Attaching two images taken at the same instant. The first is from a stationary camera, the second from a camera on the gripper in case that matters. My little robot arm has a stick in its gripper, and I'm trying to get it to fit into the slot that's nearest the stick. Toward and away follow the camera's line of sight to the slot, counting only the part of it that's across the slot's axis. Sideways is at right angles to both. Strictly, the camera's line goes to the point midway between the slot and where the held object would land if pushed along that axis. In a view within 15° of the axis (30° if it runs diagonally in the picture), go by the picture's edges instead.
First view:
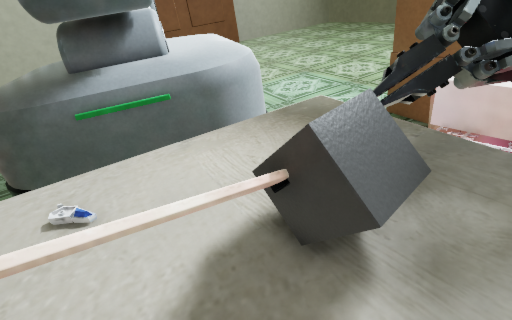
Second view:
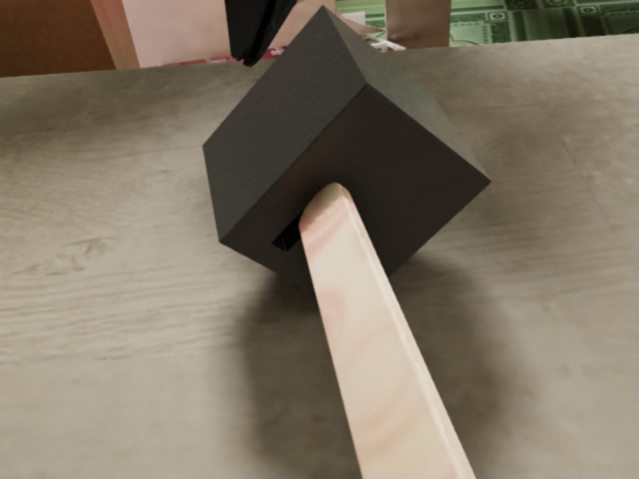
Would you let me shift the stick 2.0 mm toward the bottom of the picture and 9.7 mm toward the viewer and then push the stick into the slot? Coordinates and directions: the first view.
Not yet. That move goes the wrong way. Swing the stick's back end 12° toward the bottom of the picture and 7° away from the viewer, pivoting on its leading end. Shift the stick 2.0 mm toward the bottom of the picture and 9.7 mm away from the viewer. Then push it straight in.
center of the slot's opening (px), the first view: x=279, y=184
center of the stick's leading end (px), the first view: x=284, y=175
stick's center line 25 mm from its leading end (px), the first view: x=238, y=190
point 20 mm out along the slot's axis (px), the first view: x=248, y=205
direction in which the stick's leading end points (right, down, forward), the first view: [0.78, -0.20, 0.60]
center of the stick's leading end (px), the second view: x=320, y=199
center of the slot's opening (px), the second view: x=299, y=226
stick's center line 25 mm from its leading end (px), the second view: x=336, y=247
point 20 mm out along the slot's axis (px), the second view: x=316, y=280
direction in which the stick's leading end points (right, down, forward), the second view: [-0.13, -0.44, 0.89]
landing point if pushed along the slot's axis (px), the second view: x=318, y=195
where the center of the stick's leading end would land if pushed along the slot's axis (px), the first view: x=286, y=173
